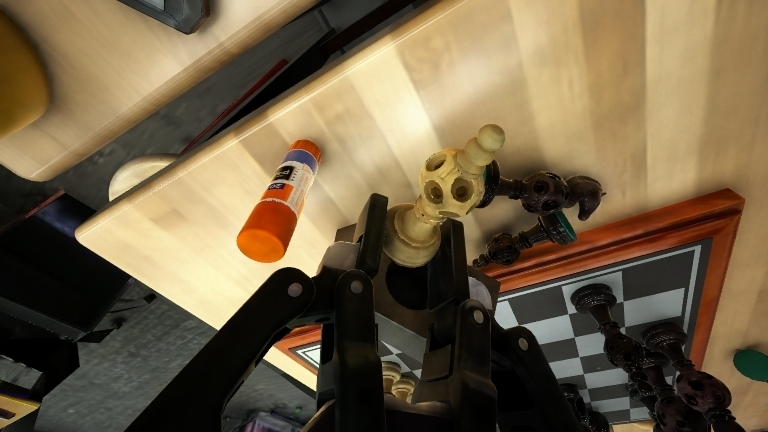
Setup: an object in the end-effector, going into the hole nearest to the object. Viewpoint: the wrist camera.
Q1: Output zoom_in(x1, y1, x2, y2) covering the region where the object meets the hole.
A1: zoom_in(290, 90, 580, 380)
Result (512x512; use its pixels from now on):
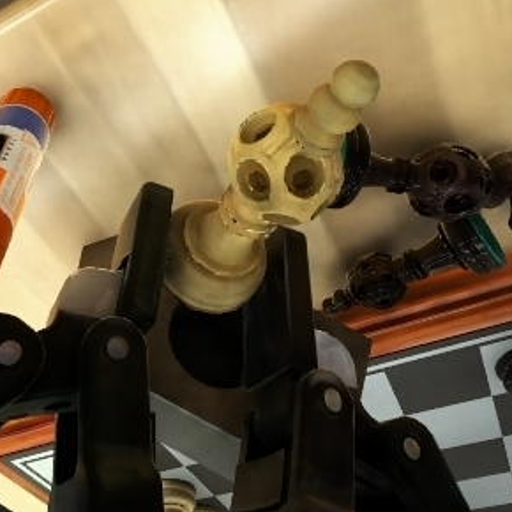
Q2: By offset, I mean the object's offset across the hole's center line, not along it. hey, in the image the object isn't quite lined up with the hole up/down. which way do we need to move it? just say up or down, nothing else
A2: down
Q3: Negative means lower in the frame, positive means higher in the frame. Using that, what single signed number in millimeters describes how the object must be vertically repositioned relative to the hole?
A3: -8 mm
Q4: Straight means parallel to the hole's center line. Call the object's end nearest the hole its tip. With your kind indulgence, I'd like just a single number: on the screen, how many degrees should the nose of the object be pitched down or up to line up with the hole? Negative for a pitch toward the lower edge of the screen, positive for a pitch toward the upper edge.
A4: -2.1°
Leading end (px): [204, 260]
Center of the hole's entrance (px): [219, 335]
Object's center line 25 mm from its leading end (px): [245, 209]
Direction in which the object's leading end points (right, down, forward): [-0.30, 0.50, 0.81]
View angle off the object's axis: 34.8°
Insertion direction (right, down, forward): [-0.24, 0.54, 0.80]
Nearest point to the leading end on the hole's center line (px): [255, 294]
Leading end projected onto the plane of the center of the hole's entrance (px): [176, 306]
